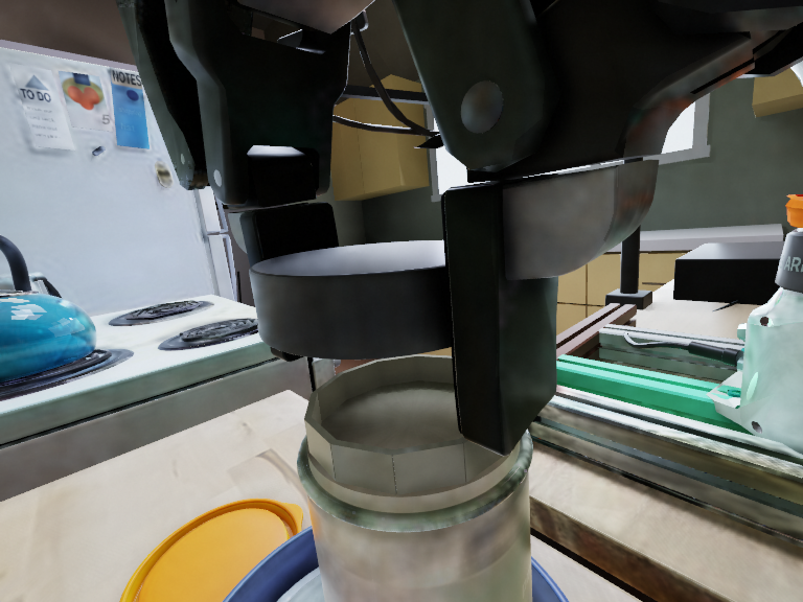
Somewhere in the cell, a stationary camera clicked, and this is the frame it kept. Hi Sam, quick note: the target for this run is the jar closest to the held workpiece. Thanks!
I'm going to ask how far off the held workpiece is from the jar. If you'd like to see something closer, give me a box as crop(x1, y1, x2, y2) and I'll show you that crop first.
crop(90, 120, 570, 600)
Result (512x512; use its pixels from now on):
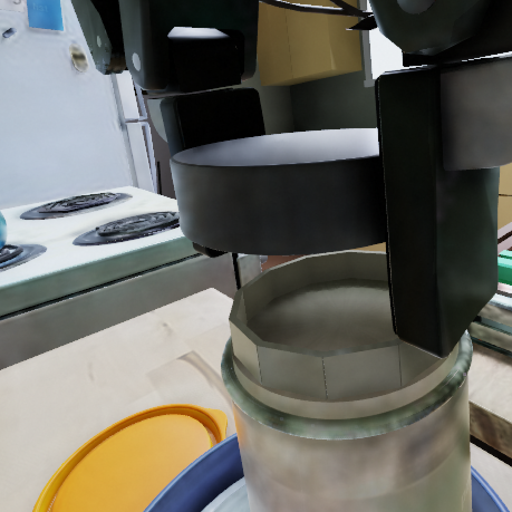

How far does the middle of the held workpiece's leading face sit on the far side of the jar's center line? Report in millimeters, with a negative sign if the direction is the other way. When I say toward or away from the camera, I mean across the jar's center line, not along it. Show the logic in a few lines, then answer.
Leading end at (314, 204), jar at (339, 288)
Gap along the axis ≈ 17.4 mm
Pushed straight on, it lands at (323, 285)
Its miss has a component of 4.3 px further from the camera
Scale that way ≈ 2.15 px/mm
Offset = 4.3 / 2.15 = 2.0 mm
Answer: 2.0

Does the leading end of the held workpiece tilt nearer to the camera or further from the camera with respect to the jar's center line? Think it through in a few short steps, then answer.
If it were straight, the held workpiece would be seen about 77° from end-on
It's seen about 74° from end-on
Its top leans 77 - 74 = 3° nearer to the camera, so its leading end points further from the camera
Answer: Further

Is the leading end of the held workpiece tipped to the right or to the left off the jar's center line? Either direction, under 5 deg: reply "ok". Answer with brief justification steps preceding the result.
Leading end at (314, 204)
10 mm back along its center line: (310, 154)
If it were straight, that would be at (309, 153)
The difference has a component of 1.2 px to the right
At about 5.21 px/mm, that's 1.2 / 5.21 = 0.2 mm
Its top leans asin(0.2 / 10) = 1° that way, so its leading end points to the left
Answer: ok
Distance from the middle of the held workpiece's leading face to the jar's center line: 3.7 mm
